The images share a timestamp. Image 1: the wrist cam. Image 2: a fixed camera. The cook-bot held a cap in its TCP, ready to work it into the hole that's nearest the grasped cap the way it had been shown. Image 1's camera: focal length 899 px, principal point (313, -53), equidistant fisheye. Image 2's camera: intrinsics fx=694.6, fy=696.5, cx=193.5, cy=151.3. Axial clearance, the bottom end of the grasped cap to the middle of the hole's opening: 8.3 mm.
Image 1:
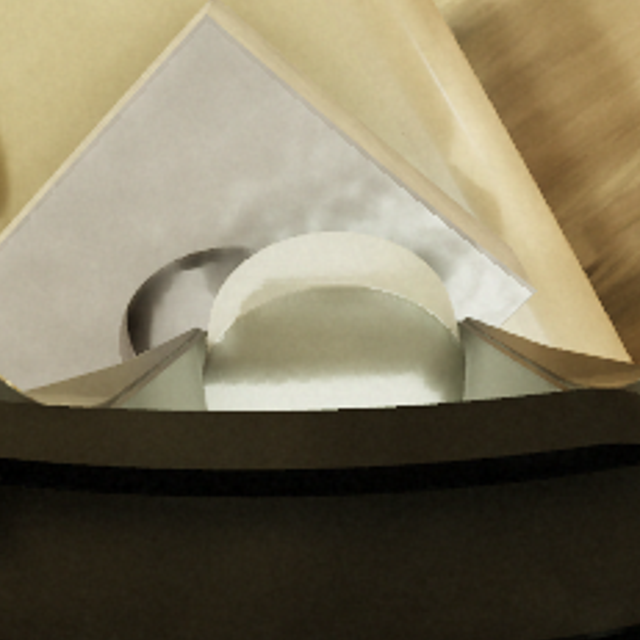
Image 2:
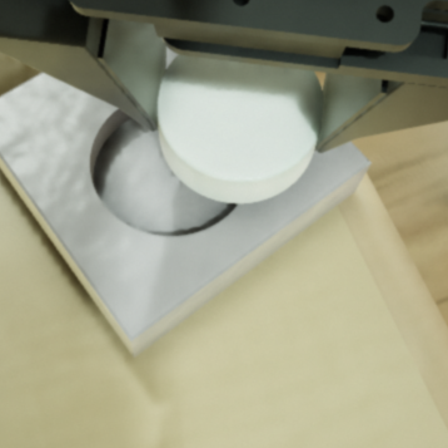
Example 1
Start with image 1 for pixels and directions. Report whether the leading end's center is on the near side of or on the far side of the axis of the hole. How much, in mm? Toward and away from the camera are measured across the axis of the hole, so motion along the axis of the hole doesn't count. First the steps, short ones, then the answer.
Image 1: leading end at (332, 334), hole at (239, 352)
Image 2: leading end at (237, 129), hole at (171, 159)
Let g be the gap along the axis, d the offset away from image 1's camera, and s the offset to the right in image 1
s ≈ 17.3 mm
In image 1 it looks -4.4 mm out along the axis: 0.53 g + 0.84 d - 0.08 s = -4.4
In image 2 it looks 8.8 mm out along the axis: 0.46 g - 0.88 d - 0.16 s = 8.8
Solving: g = 8.3 mm, d = -8.8 mm
Final answer: Near side, 8.8 mm
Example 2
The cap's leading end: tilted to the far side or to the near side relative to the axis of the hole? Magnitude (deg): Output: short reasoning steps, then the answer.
Leading end at (332, 334)
10 mm back along its center line: (334, 367)
If it were straight, that would be at (336, 363)
The difference has a component of 4.4 px to the far side
At about 4.74 px/mm, that's 4.4 / 4.74 = 0.9 mm
Its back end leans asin(0.9 / 10) = 5° that way, so its leading end points to the near side
Final answer: Near side, 5°
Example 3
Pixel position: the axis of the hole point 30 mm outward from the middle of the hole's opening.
(233, 446)
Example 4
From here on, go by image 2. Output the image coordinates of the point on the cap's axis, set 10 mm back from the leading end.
(239, 113)
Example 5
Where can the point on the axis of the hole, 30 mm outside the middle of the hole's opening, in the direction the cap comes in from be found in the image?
(171, 104)
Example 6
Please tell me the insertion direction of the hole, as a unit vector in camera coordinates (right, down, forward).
[-0.04, 0.47, 0.88]
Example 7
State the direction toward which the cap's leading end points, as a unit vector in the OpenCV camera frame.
[0.01, 0.39, 0.92]
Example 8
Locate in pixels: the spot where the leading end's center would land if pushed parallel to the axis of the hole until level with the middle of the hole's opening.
(234, 143)
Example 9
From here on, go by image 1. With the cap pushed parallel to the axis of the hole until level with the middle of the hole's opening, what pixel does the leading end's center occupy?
(329, 312)
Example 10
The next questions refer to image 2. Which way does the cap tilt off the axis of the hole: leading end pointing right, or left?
Right
